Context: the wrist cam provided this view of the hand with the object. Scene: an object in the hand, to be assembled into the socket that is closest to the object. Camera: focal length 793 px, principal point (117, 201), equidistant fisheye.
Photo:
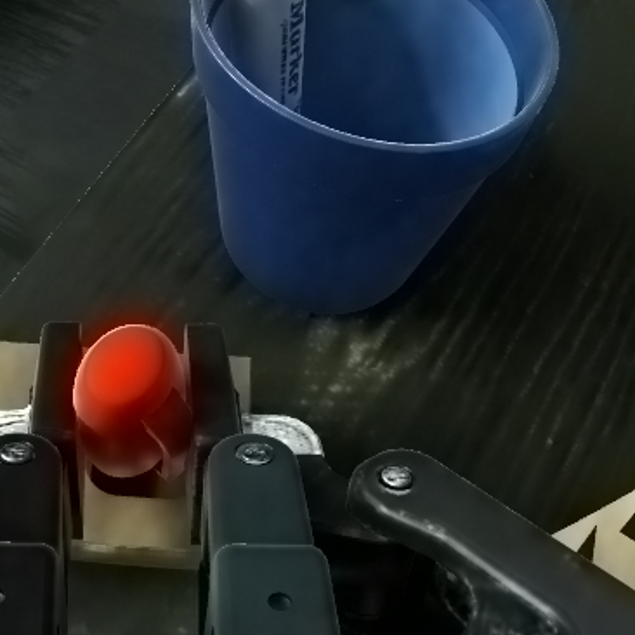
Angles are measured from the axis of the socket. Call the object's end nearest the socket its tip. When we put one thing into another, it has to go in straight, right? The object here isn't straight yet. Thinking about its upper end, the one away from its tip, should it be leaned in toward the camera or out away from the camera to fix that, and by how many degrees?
Out away from the camera, 6 degrees.

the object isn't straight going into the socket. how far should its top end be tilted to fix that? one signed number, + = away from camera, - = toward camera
+6°

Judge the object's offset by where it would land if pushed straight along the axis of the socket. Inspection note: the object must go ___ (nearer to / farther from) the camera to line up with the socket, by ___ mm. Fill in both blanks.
Nearer to, 2.0 mm

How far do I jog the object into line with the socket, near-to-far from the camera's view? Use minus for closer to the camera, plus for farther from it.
-2.0 mm

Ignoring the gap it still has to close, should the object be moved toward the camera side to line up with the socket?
Yes
